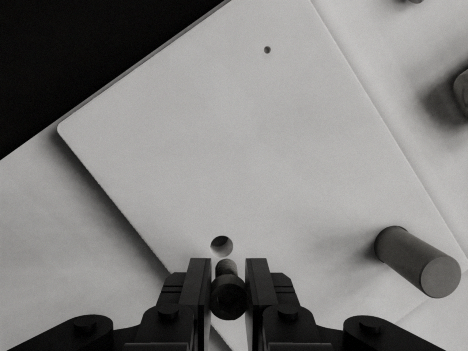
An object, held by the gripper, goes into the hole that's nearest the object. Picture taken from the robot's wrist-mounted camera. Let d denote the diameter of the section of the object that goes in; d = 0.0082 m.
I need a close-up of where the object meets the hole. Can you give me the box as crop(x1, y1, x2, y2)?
crop(190, 220, 290, 320)
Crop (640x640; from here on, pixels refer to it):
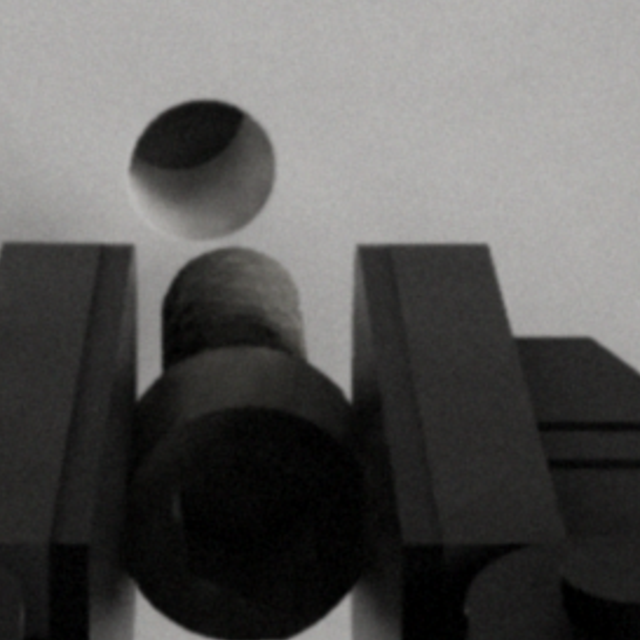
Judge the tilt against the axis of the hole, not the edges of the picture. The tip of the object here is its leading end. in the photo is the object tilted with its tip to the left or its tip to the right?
right
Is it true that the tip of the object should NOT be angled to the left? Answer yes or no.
no
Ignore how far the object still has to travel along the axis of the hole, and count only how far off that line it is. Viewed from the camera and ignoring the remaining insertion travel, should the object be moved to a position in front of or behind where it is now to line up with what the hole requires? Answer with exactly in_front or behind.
in_front
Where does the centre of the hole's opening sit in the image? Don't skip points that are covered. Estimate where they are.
[201, 171]
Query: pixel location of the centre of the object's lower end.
[231, 312]
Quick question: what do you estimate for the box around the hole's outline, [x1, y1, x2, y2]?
[129, 102, 273, 240]
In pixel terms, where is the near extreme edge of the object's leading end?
[209, 248]
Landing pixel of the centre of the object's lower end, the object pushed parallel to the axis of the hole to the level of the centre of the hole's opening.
[206, 240]
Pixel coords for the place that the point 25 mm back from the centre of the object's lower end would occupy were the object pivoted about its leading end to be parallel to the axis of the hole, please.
[292, 493]
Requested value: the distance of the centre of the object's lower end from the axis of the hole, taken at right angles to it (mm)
4.6 mm
